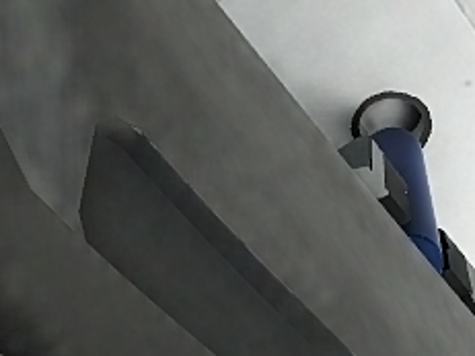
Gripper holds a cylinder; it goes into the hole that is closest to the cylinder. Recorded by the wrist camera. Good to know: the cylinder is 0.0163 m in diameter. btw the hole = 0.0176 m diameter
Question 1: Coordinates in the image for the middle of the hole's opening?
[391, 126]
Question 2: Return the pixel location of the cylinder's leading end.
[392, 153]
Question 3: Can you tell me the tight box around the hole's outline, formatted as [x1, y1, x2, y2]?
[359, 98, 423, 154]
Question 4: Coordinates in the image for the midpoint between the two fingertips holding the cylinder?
[393, 214]
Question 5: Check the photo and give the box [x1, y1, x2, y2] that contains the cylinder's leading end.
[361, 126, 422, 180]
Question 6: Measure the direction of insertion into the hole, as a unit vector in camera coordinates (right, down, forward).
[0.00, -0.46, 0.89]
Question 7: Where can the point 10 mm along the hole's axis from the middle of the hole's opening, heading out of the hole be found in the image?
[393, 146]
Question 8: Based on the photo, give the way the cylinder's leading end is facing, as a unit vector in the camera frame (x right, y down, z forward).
[-0.01, -0.39, 0.92]
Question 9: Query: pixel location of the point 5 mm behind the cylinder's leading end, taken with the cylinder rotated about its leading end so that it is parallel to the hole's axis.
[392, 164]
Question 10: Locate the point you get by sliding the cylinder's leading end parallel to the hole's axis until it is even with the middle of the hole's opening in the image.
[391, 141]
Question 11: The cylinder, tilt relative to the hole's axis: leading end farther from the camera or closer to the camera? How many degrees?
farther, 5°
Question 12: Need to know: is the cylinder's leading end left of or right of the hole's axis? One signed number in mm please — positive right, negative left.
-0.5
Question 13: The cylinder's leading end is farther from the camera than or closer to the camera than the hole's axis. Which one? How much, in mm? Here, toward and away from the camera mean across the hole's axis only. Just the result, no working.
farther, 4.7 mm
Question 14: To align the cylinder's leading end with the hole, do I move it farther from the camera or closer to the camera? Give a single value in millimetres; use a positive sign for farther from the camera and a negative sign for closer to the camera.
-4.7
